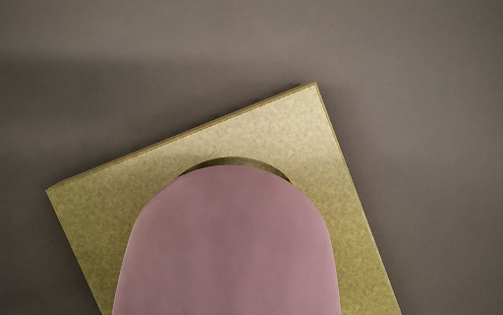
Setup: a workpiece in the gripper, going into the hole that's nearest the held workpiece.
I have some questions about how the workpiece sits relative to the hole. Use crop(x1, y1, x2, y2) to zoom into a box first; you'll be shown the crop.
crop(70, 15, 370, 315)
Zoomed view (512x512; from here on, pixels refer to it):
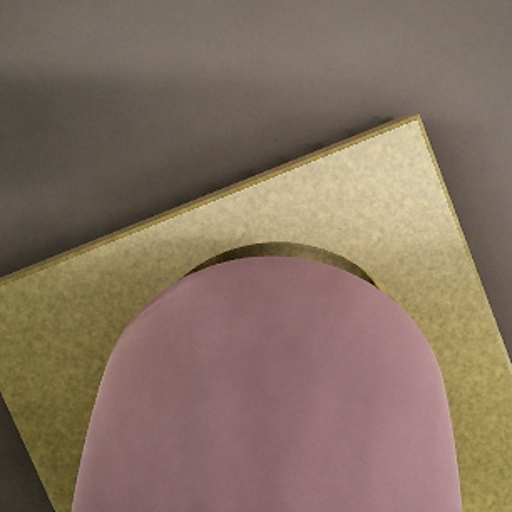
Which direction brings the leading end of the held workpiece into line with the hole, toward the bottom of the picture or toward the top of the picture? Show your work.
Leading end at [273, 417], hole at [277, 387]
Gap along the axis ≈ 44.1 mm
Pushed straight in, it lands at [262, 372]
Its miss has a component of 16.0 px toward the top of the picture
Scale that way ≈ 3.45 px/mm
Offset = 16.0 / 3.45 = 4.6 mm
Answer: down
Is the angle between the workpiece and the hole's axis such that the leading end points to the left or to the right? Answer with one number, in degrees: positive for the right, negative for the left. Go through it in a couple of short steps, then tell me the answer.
Leading end at [273, 417]
30 mm back along its center line: [269, 491]
If it were straight, that would be at [284, 460]
The difference has a component of 14.2 px to the left
At about 4.9 px/mm, that's 14.2 / 4.9 = 2.9 mm
Its tail end leans asin(2.9 / 30) = 6° that way, so its leading end points to the right
Answer: +6
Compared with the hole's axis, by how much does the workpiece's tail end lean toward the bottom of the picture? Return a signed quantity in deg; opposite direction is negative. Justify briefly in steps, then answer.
Leading end at [273, 417]
30 mm back along its center line: [269, 491]
If it were straight, that would be at [284, 460]
The difference has a component of 32.5 px toward the bottom of the picture
At about 4.77 px/mm, that's 32.5 / 4.77 = 6.8 mm
Its tail end leans asin(6.8 / 30) = 13° that way, so its leading end points toward the top of the picture
Answer: +13
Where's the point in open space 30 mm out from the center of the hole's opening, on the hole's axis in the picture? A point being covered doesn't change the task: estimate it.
[286, 418]
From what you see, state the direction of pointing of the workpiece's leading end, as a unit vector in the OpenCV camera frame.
[-0.01, -0.32, 0.95]
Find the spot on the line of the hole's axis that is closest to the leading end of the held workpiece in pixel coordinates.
[291, 435]
